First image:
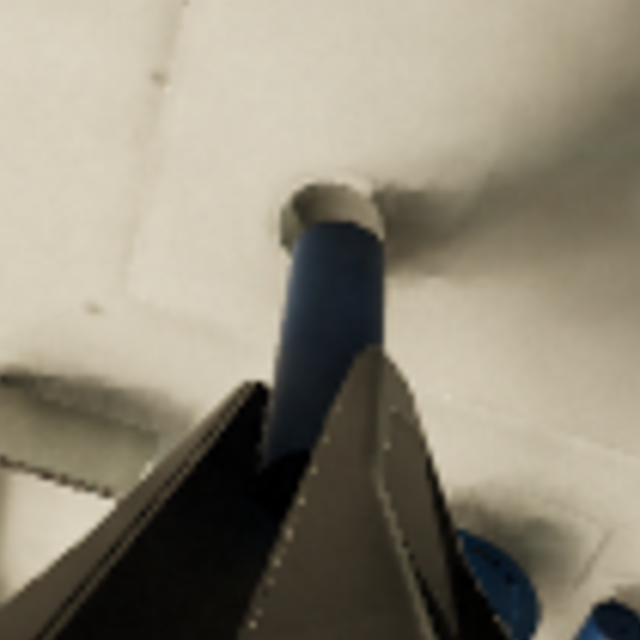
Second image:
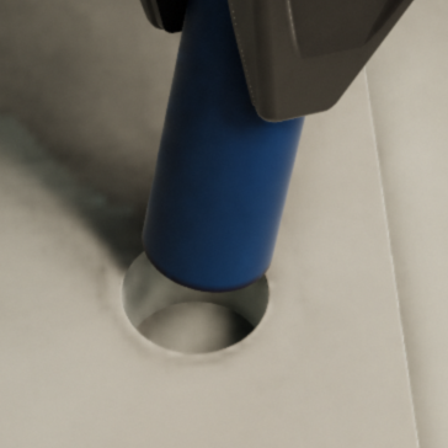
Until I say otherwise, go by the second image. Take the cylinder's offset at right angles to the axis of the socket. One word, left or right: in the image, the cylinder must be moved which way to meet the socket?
left
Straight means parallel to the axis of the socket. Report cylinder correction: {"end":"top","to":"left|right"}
{"end":"top","to":"left"}
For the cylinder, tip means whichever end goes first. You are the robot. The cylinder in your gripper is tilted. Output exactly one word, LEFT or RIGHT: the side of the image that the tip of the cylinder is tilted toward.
LEFT
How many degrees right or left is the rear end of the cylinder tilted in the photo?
9° right.
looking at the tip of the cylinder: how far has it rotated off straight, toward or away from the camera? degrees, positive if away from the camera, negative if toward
-8°
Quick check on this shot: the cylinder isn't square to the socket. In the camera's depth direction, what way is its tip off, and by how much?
Toward the camera, 8°
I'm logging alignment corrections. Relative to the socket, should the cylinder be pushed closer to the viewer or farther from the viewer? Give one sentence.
It should be pushed closer to the viewer.
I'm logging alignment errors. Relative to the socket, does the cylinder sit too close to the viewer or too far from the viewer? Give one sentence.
It sits too far from the viewer.
